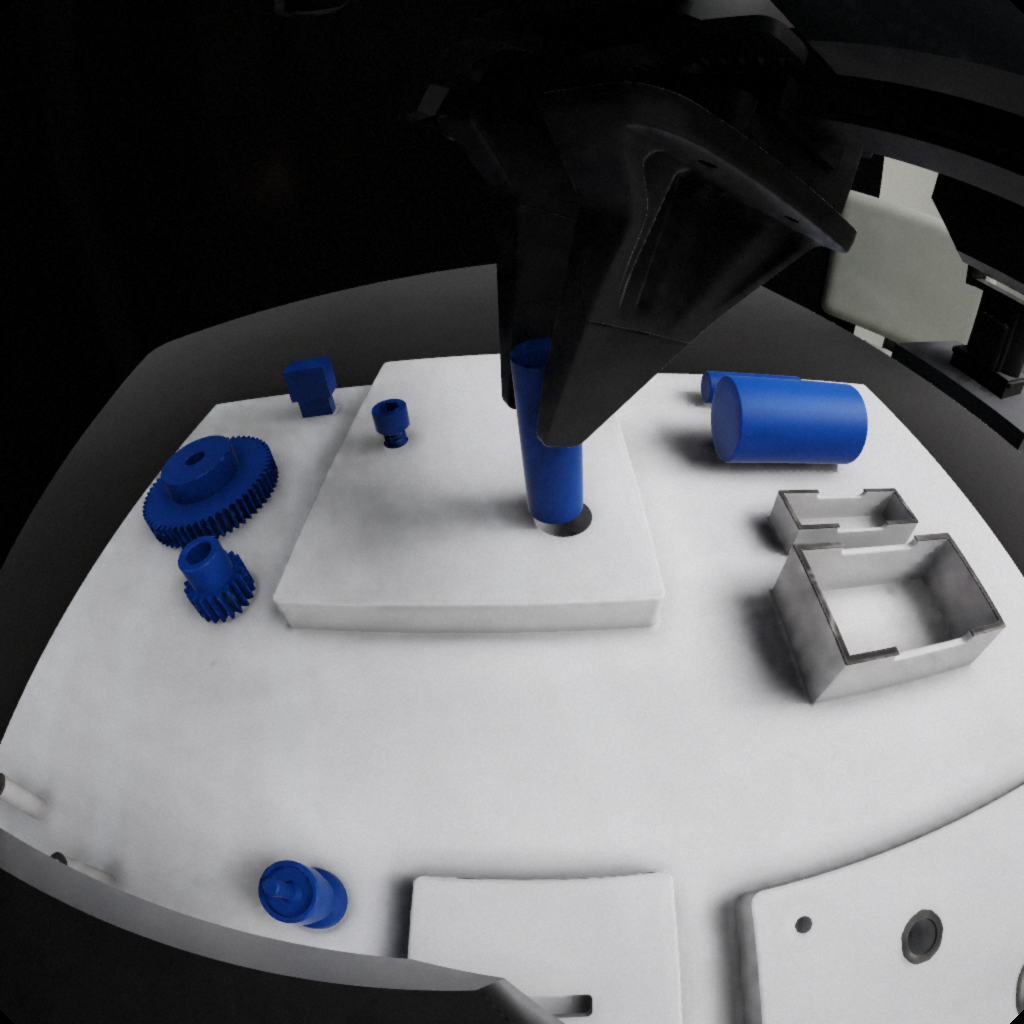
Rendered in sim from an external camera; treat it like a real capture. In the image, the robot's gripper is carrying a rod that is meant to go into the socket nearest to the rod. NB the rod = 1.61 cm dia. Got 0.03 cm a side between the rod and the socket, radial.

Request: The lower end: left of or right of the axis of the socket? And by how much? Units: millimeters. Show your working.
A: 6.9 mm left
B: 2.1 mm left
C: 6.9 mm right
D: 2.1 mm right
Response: Lower end at [555, 505], socket at [562, 515]
Gap along the axis ≈ 2.3 mm
Pushed straight in, it lands at [555, 511]
Its miss has a component of 7.2 px left
Scale that way ≈ 3.43 px/mm
Offset = 7.2 / 3.43 = 2.1 mm
Answer: B

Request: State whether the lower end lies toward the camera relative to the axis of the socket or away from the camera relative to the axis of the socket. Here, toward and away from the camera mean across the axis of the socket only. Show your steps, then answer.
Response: Lower end at [555, 505], socket at [562, 515]
Gap along the axis ≈ 2.3 mm
Pushed straight in, it lands at [555, 511]
Its miss has a component of 4.3 px away from the camera
Scale that way ≈ 2.3 px/mm
Offset = 4.3 / 2.3 = 1.9 mm
Answer: away

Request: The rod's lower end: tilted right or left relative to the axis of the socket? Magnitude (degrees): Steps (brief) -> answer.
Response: Lower end at [555, 505]
30 mm back along its center line: [549, 419]
If it were straight, that would be at [555, 416]
The difference has a component of 6.0 px left
At about 3.97 px/mm, that's 6.0 / 3.97 = 1.5 mm
Its rear end leans asin(1.5 / 30) = 3° that way, so its lower end points right
Answer: right, 3°

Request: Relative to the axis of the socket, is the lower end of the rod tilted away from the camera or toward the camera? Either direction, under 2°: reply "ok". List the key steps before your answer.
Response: If it were straight, the rod would be seen about 49° from end-on
It's seen about 46° from end-on
Its rear end leans 49 - 46 = 3° toward the camera, so its lower end points away from the camera
Answer: away

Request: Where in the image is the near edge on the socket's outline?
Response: [562, 536]

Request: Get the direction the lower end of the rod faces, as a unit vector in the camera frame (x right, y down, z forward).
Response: [0.11, 0.71, 0.69]

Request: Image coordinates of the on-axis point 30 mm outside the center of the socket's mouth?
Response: [564, 427]
